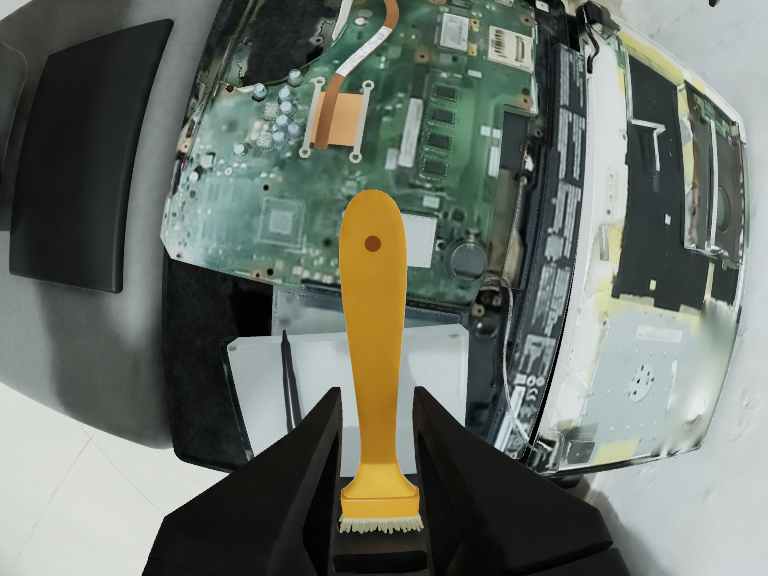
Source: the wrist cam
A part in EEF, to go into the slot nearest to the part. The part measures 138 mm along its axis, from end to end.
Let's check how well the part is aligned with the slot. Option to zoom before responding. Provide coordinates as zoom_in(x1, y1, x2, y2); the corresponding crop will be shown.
zoom_in(170, 146, 600, 576)
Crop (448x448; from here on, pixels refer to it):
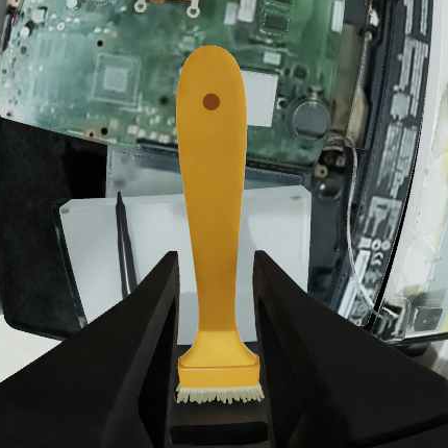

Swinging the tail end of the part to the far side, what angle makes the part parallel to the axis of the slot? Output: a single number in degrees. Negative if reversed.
+7

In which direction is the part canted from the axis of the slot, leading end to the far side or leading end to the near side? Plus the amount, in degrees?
far side, 7 deg

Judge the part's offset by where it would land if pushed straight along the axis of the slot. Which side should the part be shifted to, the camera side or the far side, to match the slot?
The far side, 6.1 mm.

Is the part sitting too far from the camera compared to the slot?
No

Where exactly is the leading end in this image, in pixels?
(220, 397)

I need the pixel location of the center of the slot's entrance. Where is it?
(217, 393)

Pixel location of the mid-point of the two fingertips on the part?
(216, 265)

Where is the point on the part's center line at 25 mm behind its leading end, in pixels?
(218, 362)

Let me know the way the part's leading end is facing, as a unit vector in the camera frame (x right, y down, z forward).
[0.01, 0.97, 0.24]

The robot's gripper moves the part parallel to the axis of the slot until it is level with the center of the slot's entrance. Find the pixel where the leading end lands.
(220, 402)

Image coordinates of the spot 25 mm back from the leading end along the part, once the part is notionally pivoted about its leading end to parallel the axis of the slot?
(216, 356)
